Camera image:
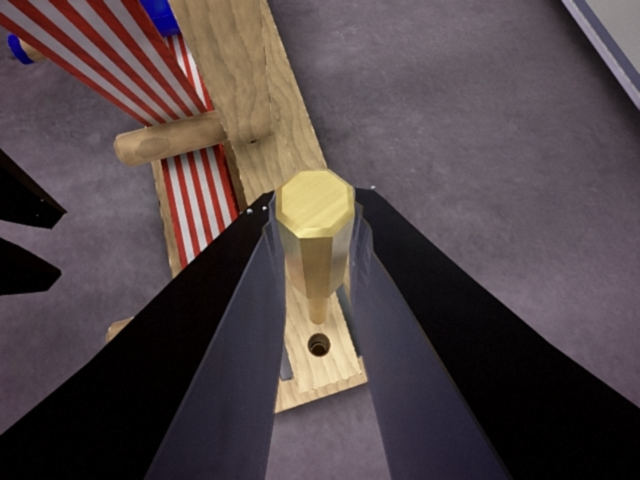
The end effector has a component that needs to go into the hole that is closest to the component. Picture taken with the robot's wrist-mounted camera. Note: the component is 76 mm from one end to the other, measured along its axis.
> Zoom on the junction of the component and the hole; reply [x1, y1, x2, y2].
[260, 260, 370, 370]
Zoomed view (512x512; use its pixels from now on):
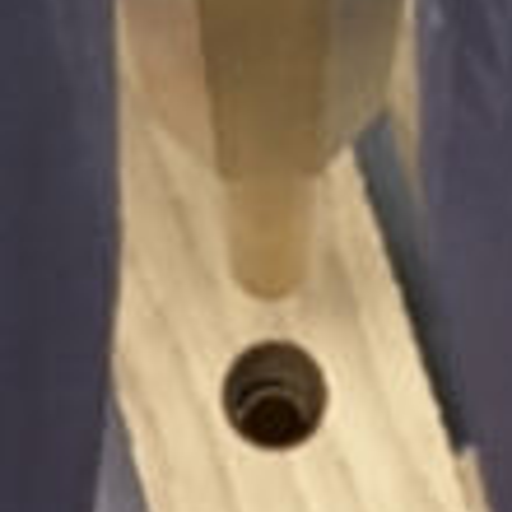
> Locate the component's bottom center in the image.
(270,262)
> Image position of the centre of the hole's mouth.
(275,394)
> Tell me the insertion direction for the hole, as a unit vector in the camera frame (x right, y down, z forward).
[-0.01, 0.34, 0.94]
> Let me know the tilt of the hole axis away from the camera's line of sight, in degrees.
4
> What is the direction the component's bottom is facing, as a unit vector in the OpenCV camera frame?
[0.00, 0.41, 0.91]
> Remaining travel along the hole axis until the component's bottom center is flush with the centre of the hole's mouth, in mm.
Unclear when looking along the axis: probably 0 to 8 mm. A look from the side would settle it.
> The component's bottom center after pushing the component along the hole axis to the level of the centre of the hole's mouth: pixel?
(270,274)
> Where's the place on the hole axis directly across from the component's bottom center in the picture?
(276,387)
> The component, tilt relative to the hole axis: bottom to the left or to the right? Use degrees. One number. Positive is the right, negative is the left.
0
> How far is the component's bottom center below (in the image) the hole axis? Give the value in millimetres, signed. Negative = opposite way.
-9
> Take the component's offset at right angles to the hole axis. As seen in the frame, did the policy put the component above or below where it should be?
Above
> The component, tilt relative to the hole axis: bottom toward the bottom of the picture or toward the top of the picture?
down
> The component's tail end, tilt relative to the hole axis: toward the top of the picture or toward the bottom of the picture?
up
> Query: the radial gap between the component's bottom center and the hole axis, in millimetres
9
